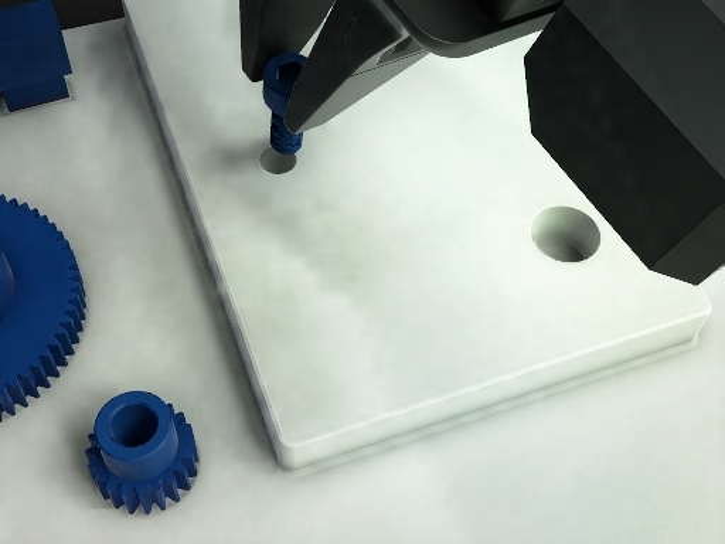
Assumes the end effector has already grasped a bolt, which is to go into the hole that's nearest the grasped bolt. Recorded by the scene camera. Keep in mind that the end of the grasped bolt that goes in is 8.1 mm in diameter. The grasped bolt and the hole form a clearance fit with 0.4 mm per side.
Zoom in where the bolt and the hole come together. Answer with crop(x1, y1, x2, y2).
crop(200, 30, 370, 200)
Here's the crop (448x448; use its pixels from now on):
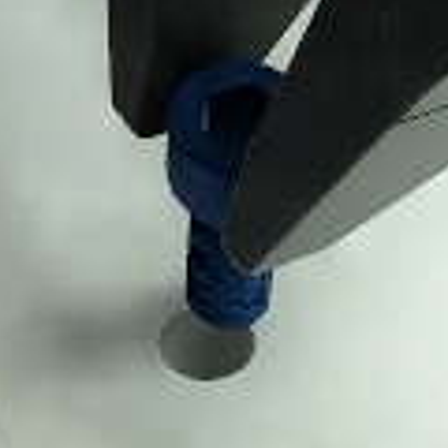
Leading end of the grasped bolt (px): (227, 295)
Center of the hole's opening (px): (206, 342)
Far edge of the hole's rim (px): (205, 305)
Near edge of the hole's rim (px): (207, 379)
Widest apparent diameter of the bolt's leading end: 86 px
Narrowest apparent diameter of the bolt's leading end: 72 px
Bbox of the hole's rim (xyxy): [159, 306, 254, 378]
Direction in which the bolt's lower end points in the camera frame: [-0.11, 0.42, 0.90]
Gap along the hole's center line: 0.2 cm
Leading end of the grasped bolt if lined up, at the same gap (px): (206, 325)
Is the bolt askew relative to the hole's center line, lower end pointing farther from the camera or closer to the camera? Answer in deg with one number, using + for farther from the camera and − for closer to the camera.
+9.7
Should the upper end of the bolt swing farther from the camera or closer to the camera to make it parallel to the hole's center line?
Farther
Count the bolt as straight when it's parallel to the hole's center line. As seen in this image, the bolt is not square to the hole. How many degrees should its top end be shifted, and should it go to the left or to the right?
3.2 degrees, to the left
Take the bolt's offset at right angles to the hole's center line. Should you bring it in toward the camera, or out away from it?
In toward the camera
